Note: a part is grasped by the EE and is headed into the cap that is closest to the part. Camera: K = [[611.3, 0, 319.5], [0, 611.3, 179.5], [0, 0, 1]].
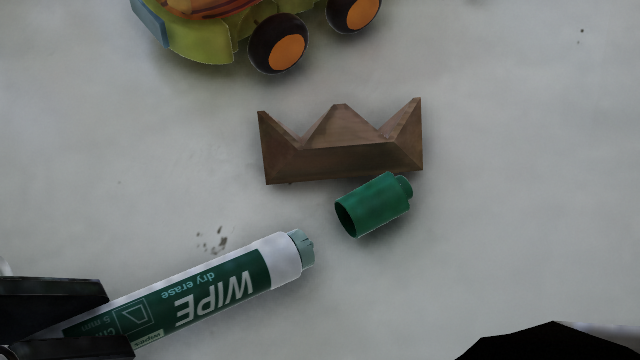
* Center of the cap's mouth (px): (345, 219)
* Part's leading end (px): (313, 243)
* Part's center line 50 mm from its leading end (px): (180, 301)
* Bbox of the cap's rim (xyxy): [334, 201, 356, 237]
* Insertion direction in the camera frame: [0.85, -0.45, 0.28]
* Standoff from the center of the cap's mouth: 16.0 mm
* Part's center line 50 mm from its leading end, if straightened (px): (184, 315)
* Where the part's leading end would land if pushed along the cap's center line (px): (350, 222)

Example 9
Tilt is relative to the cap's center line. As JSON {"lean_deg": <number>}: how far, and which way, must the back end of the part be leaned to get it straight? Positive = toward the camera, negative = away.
{"lean_deg": -10}

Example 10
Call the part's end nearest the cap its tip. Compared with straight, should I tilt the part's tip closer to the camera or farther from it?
Closer to the camera.

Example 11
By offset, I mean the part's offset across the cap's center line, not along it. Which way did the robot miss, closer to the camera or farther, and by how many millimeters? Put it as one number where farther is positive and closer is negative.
-4.2 mm

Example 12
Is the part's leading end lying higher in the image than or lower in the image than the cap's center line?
Lower

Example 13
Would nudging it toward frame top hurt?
No
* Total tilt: 11 degrees
